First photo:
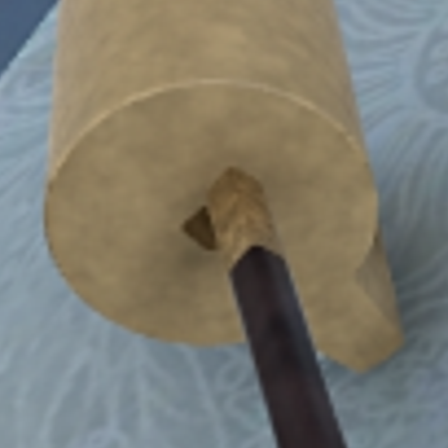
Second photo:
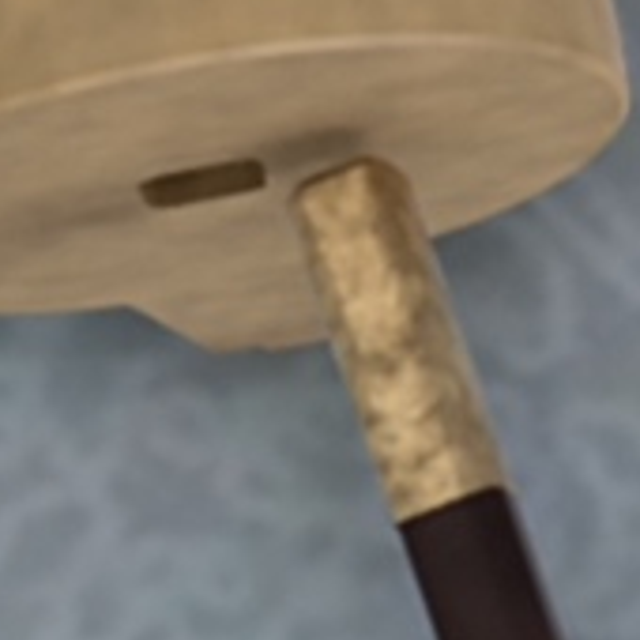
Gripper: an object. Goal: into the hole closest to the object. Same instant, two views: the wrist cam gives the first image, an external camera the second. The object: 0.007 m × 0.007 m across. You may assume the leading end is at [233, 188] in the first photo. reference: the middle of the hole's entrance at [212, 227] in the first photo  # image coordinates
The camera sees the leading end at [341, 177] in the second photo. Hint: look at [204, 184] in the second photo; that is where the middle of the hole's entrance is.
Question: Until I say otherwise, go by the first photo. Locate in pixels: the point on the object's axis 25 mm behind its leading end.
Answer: [261, 282]
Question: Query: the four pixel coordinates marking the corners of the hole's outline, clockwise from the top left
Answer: [177, 227], [212, 199], [246, 226], [211, 254]
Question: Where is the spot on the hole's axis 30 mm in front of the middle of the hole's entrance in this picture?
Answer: [222, 360]
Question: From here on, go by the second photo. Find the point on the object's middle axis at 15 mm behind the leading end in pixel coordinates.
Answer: [420, 406]
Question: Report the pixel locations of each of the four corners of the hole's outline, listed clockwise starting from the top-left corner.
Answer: [132, 181], [258, 155], [274, 186], [150, 212]
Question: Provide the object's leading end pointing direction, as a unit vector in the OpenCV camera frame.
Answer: [-0.31, -0.92, 0.24]
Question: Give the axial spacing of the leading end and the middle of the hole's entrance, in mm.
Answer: 2
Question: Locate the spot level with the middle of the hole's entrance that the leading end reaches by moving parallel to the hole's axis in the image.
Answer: [334, 137]
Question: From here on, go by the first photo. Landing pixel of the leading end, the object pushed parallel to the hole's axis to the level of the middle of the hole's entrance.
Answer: [232, 178]
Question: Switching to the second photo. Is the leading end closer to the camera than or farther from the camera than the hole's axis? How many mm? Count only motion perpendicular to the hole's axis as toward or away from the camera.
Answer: 5 mm closer
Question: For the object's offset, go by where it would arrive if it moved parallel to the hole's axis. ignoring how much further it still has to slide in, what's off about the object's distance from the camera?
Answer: it's too close
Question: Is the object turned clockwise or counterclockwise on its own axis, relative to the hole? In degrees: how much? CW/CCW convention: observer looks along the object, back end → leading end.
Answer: 8 deg counterclockwise
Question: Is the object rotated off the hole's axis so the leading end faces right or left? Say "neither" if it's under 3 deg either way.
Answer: left
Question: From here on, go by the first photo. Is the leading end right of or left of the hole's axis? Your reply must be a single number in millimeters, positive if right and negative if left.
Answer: +4
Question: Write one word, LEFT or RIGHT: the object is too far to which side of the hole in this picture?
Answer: RIGHT
